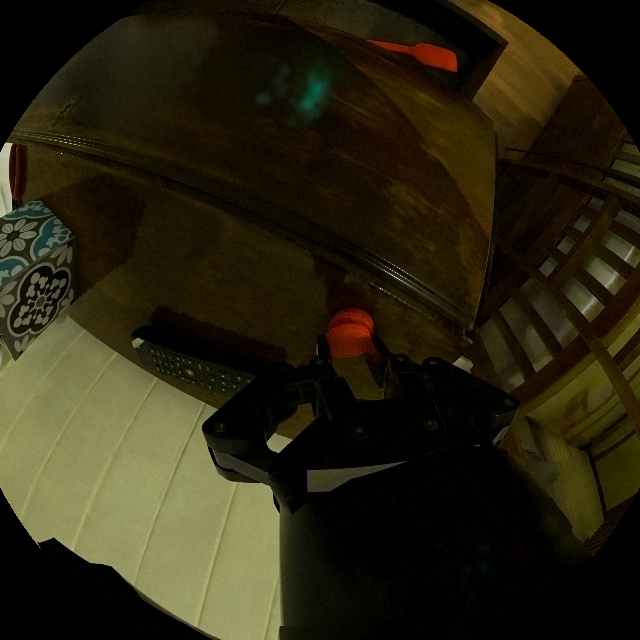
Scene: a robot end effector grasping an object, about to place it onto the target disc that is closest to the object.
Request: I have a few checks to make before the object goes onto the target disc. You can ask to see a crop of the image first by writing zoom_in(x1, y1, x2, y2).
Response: zoom_in(290, 280, 390, 380)
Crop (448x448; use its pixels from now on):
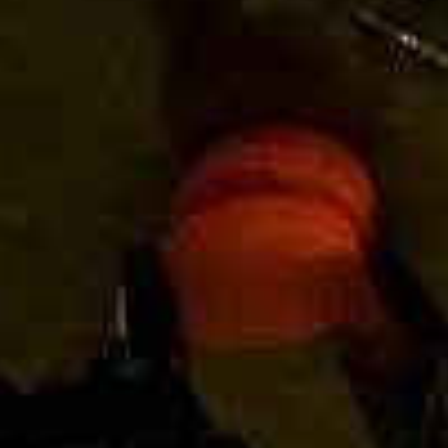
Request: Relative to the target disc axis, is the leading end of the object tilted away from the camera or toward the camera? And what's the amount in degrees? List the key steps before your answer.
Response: If it were straight, the object would be seen about 41° from end-on
It's seen about 55° from end-on
Its tail end leans 55 - 41 = 14° away from the camera, so its leading end points toward the camera
Answer: toward, 14°
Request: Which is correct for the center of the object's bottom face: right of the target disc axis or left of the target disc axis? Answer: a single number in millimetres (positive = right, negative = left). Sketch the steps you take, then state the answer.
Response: Leading end at (257, 257), target disc at (267, 245)
Gap along the axis ≈ 7.4 mm
Pushed straight on, it lands at (259, 226)
Its miss has a component of 9.4 px left
Scale that way ≈ 6.23 px/mm
Offset = 9.4 / 6.23 = 1.5 mm
Answer: -1.5
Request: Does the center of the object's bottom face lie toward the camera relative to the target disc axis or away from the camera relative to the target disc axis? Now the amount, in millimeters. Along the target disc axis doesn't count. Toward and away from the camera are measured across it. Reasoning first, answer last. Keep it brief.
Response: Leading end at (257, 257), target disc at (267, 245)
Gap along the axis ≈ 7.4 mm
Pushed straight on, it lands at (259, 226)
Its miss has a component of 18.4 px toward the camera
Scale that way ≈ 4.8 px/mm
Offset = 18.4 / 4.8 = 3.8 mm
Answer: toward, 3.8 mm
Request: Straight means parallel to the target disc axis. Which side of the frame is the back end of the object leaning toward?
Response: Right
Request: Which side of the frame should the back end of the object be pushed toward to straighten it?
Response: Left
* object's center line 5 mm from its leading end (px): (260, 283)
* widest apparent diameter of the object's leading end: 205 px
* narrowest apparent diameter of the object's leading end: 119 px
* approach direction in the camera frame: [0.13, -0.60, 0.79]
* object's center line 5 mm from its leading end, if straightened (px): (255, 278)
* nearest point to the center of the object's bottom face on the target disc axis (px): (265, 276)
